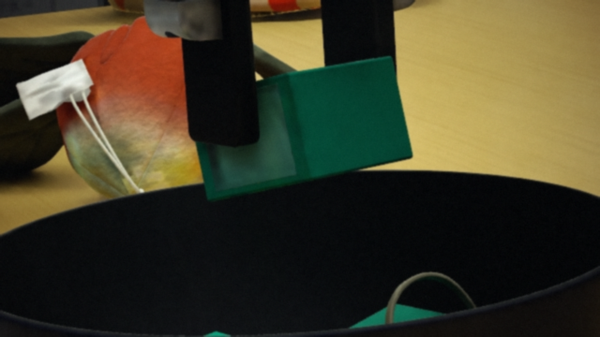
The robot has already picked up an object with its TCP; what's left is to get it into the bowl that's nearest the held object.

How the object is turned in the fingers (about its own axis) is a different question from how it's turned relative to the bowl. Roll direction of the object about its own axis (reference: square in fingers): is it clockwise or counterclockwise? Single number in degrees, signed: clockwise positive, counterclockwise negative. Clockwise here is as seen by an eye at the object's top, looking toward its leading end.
-11.2
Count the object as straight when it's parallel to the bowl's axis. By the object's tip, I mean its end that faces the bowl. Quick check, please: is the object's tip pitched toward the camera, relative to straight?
Yes
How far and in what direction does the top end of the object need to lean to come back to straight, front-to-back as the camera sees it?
11.9° toward the camera
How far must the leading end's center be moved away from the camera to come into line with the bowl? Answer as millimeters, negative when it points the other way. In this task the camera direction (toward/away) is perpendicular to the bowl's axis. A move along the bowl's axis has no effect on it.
-10.2
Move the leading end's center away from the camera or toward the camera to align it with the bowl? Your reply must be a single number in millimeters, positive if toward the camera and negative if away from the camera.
+10.2
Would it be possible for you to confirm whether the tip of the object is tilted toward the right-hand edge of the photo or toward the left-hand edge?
It is tilted toward the right-hand edge.
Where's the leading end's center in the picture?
(311, 180)
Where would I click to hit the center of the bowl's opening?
(295, 242)
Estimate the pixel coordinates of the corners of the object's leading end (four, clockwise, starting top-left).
(206, 202), (312, 179), (415, 157), (310, 180)
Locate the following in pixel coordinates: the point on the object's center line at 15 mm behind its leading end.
(298, 122)
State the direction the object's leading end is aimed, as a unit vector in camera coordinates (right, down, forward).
[0.21, 0.98, 0.00]
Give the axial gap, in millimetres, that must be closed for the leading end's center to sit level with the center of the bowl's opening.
13.4 mm
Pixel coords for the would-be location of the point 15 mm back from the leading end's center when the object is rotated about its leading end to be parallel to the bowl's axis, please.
(307, 122)
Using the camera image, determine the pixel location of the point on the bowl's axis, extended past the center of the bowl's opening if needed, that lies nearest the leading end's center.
(292, 190)
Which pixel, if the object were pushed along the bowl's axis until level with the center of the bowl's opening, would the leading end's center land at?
(314, 231)
